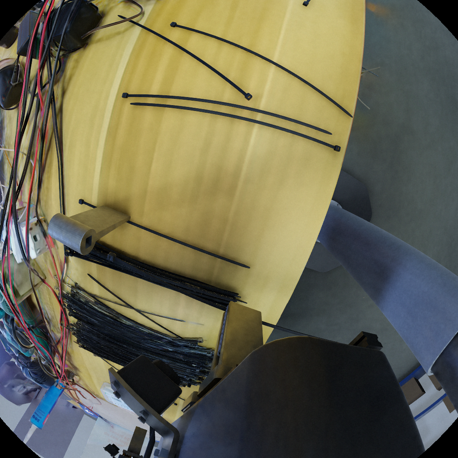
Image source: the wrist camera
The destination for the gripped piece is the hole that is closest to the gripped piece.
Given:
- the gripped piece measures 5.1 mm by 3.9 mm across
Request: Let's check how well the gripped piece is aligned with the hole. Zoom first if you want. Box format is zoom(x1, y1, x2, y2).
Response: zoom(50, 190, 150, 290)
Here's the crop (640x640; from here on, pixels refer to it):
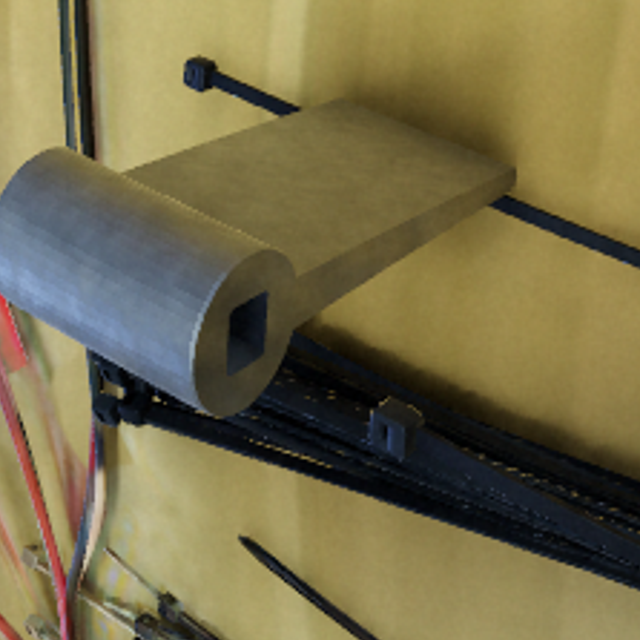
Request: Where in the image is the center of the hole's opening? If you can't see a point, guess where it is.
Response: (247, 333)
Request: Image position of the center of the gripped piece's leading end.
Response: (377, 417)
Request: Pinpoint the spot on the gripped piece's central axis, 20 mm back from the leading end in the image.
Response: (520, 496)
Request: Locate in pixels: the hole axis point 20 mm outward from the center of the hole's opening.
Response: (383, 399)
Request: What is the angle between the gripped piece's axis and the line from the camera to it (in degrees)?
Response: 64
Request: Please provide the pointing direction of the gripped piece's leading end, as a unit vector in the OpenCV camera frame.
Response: [-0.92, -0.40, -0.03]
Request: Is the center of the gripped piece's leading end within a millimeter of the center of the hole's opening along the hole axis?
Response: No
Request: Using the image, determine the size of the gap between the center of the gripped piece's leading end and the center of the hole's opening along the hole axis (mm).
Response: 17.8
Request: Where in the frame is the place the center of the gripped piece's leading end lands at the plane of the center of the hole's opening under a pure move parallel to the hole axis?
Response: (259, 360)
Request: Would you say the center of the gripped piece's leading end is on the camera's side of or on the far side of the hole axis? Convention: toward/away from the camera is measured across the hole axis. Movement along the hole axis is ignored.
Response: Far side
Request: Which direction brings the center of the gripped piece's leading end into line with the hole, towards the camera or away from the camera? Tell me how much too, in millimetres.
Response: 5.1 mm towards
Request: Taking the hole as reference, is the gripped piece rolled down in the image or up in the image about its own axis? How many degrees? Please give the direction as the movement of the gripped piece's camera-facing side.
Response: Unclear from this view: somewhere between 11 degrees up and 20 degrees down. I'd look again from closer, or from another side.
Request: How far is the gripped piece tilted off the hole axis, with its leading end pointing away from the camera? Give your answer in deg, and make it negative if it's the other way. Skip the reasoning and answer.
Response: 1
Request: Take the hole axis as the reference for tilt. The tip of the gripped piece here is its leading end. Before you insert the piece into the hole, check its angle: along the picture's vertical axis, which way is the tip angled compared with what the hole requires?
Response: Up
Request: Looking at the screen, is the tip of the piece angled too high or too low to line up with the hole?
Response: Too high
